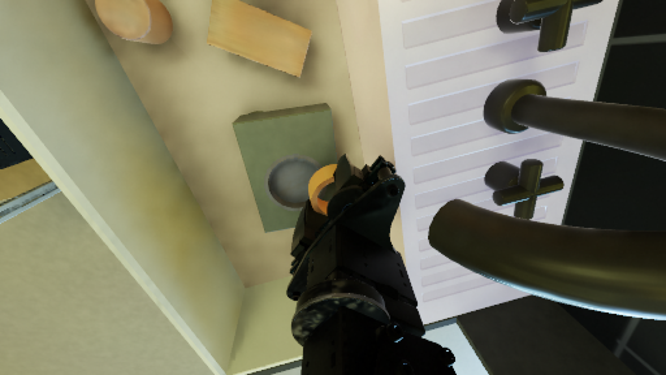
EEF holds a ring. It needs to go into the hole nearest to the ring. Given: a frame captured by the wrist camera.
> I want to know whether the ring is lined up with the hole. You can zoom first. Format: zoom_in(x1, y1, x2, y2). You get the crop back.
zoom_in(250, 40, 460, 250)
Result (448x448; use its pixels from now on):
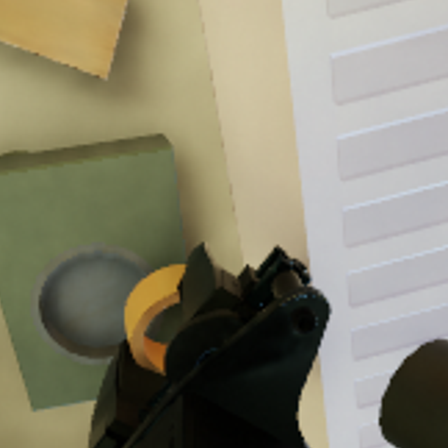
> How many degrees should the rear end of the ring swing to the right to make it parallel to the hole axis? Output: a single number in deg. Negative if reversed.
-3.9
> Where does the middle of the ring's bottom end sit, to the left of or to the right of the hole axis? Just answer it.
Right
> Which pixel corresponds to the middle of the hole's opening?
(99, 307)
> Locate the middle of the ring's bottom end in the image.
(178, 311)
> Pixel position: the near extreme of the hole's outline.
(88, 252)
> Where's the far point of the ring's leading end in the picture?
(181, 351)
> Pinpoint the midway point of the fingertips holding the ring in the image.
(182, 317)
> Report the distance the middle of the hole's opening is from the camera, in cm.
20.4 cm
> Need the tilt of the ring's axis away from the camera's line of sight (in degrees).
39.0°
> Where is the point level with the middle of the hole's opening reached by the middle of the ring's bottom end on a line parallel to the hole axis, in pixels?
(174, 299)
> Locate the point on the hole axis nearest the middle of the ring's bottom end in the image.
(99, 319)
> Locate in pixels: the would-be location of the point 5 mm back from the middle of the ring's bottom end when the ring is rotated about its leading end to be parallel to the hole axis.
(180, 317)
